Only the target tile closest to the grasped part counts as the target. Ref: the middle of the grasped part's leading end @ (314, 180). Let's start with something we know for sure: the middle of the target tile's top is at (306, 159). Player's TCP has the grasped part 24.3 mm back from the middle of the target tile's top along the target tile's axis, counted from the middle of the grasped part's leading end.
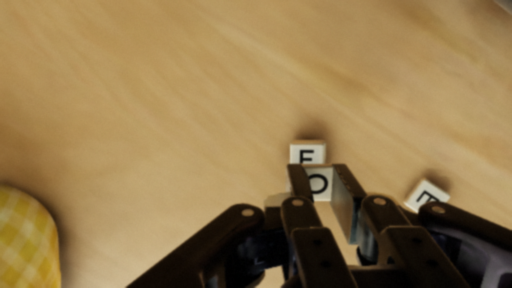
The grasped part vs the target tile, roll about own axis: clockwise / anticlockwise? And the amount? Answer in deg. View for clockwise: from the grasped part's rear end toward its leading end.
0 degrees
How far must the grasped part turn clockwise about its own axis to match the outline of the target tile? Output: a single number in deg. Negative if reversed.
0
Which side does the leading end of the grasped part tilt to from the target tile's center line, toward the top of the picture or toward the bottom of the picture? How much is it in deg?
Hard to tell from this view: probably between 14 degrees up and 17 degrees down. A closer look or another angle would help.
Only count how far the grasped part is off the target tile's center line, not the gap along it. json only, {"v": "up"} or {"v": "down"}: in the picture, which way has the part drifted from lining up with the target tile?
{"v": "down"}
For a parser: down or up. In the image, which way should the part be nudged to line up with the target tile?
up
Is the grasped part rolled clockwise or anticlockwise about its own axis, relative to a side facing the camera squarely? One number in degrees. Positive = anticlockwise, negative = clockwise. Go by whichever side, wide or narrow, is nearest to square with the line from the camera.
-24
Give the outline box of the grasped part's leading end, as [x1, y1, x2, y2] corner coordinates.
[294, 162, 334, 197]
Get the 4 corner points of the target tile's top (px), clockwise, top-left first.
(290, 142), (324, 143), (323, 176), (289, 175)
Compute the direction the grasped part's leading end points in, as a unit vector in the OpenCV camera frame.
[-0.02, -0.33, 0.94]
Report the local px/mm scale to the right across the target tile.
1.8
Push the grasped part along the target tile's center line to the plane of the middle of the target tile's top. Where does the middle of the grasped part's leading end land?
(310, 168)
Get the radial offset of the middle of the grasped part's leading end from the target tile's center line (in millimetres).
5.4 mm
